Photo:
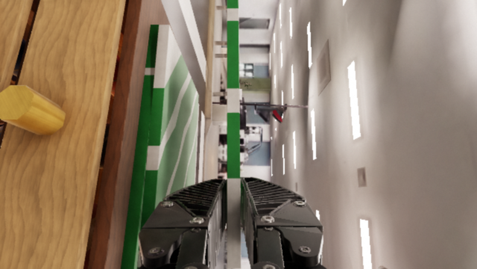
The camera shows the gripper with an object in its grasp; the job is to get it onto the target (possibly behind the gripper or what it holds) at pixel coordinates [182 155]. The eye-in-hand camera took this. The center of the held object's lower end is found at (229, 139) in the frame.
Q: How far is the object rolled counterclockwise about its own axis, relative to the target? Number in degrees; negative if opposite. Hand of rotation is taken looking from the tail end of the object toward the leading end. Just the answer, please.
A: 2

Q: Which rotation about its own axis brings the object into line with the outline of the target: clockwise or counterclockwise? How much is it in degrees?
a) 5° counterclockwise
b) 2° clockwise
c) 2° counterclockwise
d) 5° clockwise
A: b

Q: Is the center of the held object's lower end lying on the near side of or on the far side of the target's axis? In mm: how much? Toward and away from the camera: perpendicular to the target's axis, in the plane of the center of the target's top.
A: Can't tell exactly from this view: probably between 14.0 mm to the near side and 1.0 mm to the far side. A closer look or another angle would help.

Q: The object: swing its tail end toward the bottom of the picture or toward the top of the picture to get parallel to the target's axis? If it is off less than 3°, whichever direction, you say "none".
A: none

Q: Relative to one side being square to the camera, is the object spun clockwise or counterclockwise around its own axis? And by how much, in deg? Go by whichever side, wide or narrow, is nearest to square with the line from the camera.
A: 10° clockwise

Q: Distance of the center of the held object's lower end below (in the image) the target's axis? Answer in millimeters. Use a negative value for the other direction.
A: -12.3

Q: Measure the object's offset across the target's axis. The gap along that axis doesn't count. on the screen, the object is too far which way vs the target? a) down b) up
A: b

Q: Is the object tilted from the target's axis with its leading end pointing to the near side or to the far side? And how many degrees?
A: 1° to the near side

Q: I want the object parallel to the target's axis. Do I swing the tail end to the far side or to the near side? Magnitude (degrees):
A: 1° to the near side

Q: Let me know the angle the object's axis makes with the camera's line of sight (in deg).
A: 88

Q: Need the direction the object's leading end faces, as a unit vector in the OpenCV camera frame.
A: [-1.00, 0.01, 0.00]

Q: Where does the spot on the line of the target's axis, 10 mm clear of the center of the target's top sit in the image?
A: (195, 155)

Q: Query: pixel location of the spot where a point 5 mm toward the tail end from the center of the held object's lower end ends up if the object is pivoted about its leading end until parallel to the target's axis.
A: (236, 139)

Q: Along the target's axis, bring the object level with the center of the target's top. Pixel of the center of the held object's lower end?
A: (180, 139)

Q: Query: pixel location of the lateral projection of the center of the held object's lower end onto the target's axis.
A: (230, 155)
